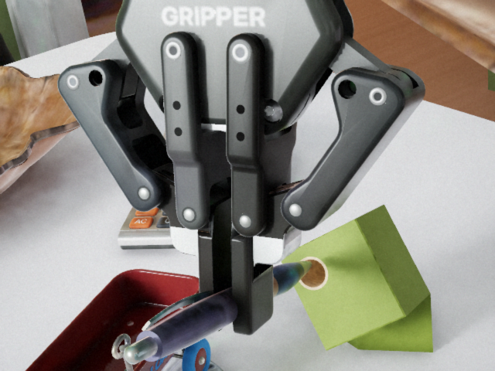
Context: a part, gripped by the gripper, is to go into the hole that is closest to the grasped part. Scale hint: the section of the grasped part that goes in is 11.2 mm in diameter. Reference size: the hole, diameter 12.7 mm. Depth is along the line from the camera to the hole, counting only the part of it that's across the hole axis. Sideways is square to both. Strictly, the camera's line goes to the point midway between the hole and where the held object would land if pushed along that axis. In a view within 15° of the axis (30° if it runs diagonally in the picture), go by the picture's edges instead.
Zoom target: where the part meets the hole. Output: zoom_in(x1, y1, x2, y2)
zoom_in(260, 200, 360, 300)
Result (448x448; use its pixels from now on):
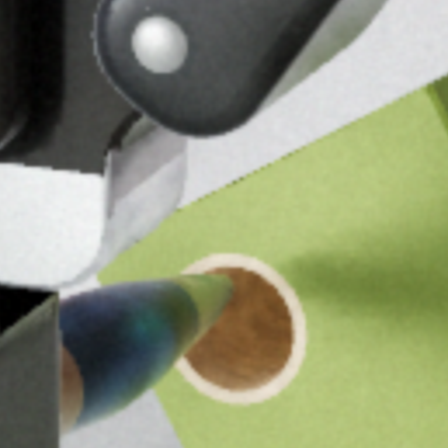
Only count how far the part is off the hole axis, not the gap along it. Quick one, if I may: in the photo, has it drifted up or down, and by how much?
Up, 4.0 mm
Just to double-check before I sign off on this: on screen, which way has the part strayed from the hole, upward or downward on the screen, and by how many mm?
Upward, 4.0 mm
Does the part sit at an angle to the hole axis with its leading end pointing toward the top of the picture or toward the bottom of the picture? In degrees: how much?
down, 1°
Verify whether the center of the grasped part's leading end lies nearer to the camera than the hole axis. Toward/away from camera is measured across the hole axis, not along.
yes
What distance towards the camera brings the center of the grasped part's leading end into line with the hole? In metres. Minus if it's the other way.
-0.0048
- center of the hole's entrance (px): x=234, y=328
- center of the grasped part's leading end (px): x=222, y=287
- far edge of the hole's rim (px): x=184, y=357
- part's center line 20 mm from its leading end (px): x=141, y=329
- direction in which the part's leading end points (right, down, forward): [0.44, -0.12, 0.89]
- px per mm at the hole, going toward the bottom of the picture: 10.1
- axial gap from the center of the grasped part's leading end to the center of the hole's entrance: 0.0076 m
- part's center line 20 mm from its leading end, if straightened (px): x=141, y=332
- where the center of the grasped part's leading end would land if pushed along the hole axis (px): x=251, y=271
